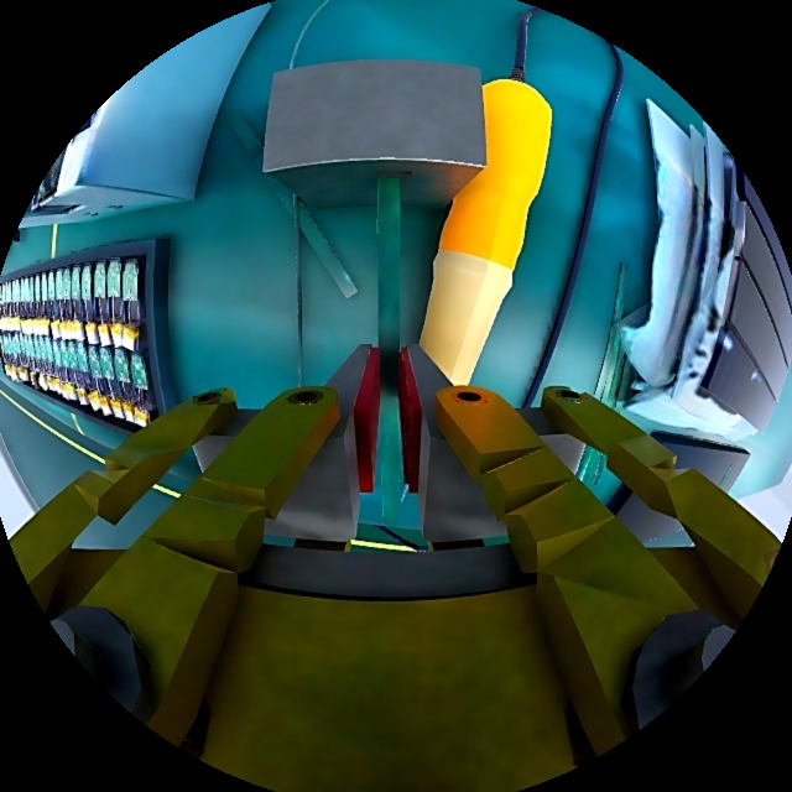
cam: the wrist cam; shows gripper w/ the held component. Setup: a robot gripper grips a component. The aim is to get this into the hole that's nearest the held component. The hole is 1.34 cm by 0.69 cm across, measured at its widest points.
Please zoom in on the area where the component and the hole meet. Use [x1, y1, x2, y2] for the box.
[360, 120, 490, 250]
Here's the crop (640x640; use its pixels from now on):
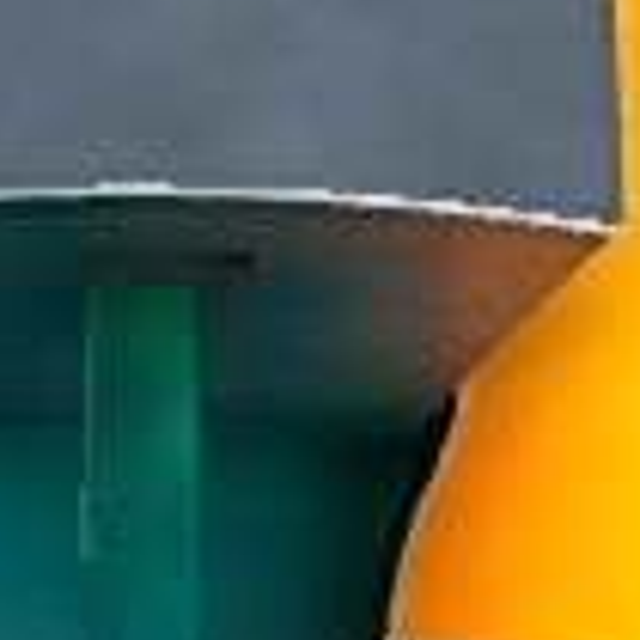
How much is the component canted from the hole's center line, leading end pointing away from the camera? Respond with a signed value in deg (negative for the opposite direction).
5
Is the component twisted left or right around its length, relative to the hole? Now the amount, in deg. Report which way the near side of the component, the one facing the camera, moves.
Left, 1°
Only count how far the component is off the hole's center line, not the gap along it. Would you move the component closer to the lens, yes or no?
Yes
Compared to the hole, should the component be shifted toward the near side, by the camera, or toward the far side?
Toward the near side, 3.6 mm.
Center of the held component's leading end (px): (140, 286)
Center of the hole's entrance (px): (166, 265)
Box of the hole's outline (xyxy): [70, 250, 264, 281]
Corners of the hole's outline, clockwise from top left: (70, 250), (264, 252), (256, 281), (74, 279)
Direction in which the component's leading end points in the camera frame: [0.00, -0.93, -0.36]
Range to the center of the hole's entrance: 11.1 cm
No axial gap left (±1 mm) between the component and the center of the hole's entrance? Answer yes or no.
Yes
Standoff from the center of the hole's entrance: 0.6 mm
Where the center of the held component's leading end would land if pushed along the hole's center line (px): (140, 279)
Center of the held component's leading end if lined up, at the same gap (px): (166, 272)
